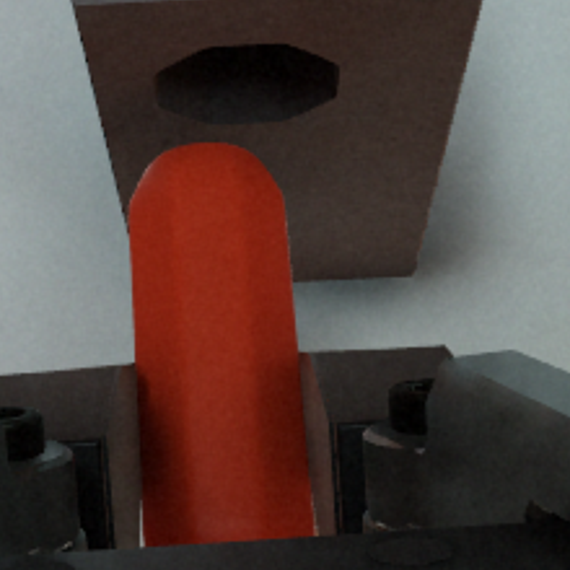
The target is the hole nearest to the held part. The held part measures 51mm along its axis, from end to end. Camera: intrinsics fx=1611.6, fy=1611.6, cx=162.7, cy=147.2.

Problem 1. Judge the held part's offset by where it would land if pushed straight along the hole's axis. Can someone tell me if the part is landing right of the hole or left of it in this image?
It's landing left of it.

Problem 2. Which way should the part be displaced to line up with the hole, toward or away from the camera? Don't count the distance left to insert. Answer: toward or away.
toward

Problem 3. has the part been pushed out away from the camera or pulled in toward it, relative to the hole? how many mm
pushed out away from the camera, 3.5 mm

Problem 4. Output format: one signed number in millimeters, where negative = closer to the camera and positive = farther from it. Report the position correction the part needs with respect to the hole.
-3.5

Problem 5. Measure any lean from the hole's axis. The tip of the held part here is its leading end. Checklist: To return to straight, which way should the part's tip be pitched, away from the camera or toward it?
The tip should be pitched 3.5° toward the camera.

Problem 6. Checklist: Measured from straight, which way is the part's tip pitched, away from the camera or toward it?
The tip is pitched 3.5° away from the camera.

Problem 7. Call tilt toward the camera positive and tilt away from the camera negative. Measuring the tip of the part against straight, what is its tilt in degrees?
-3.5°
